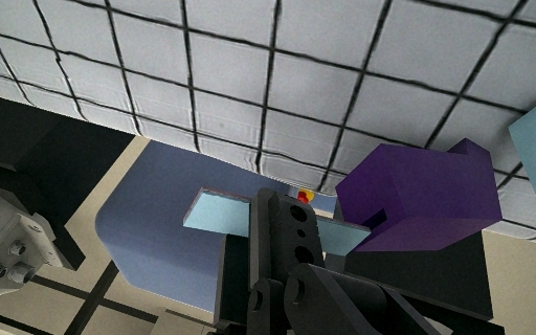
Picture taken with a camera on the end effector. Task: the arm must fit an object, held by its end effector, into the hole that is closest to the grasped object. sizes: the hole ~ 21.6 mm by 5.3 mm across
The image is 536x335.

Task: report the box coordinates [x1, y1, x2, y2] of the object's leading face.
[342, 227, 371, 256]

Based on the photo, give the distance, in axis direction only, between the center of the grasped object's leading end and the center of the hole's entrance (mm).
5.3

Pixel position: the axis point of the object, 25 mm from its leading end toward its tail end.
(310,232)

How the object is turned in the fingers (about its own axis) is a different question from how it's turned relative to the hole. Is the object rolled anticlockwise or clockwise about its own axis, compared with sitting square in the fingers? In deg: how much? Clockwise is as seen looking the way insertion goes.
0°

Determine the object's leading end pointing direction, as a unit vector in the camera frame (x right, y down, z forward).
[0.87, 0.26, 0.43]

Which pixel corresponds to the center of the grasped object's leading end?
(356,242)

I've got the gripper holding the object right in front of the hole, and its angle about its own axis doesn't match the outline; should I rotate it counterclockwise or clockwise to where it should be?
Rotate it 12° clockwise.

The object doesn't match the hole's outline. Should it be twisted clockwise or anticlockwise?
clockwise

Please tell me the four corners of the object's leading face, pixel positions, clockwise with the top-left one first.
(342,251), (369,227), (371,232), (344,256)

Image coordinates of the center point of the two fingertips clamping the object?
(264,234)

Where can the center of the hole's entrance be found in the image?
(370,224)

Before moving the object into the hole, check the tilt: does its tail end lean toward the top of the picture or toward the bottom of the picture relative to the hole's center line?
up

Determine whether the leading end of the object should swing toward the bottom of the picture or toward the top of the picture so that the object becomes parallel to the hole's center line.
up

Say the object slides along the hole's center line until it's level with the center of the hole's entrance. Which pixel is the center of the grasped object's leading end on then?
(366,242)

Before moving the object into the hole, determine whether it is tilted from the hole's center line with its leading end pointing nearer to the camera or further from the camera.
further

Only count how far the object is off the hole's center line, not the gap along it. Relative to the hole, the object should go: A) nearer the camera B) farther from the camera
A

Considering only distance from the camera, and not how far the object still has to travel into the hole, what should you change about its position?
Move it closer to the camera
